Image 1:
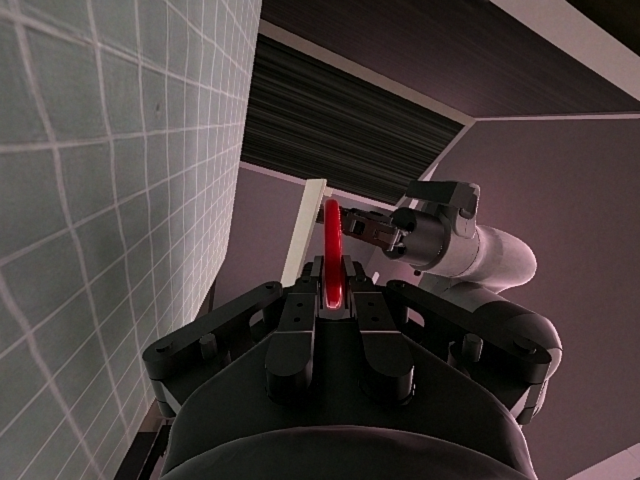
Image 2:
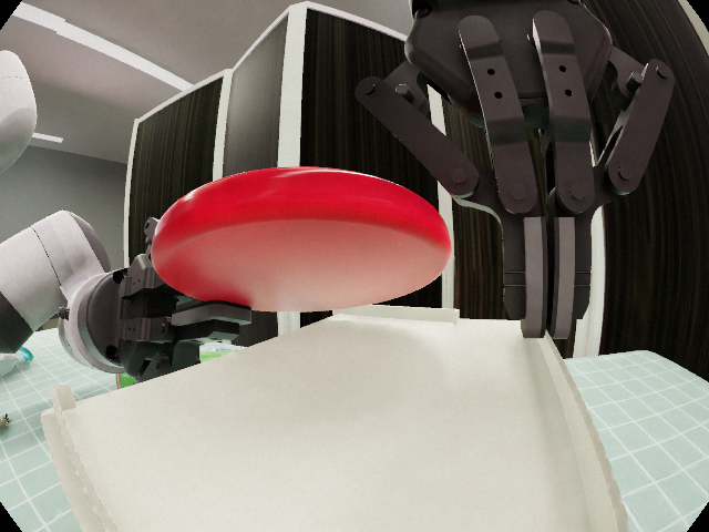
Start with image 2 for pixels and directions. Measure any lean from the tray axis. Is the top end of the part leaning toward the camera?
No
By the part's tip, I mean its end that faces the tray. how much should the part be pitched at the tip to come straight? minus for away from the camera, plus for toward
-22.0°
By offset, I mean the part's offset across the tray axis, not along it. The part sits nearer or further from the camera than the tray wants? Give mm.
Further, 24.4 mm.
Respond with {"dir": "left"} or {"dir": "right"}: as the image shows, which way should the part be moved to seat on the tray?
{"dir": "right"}
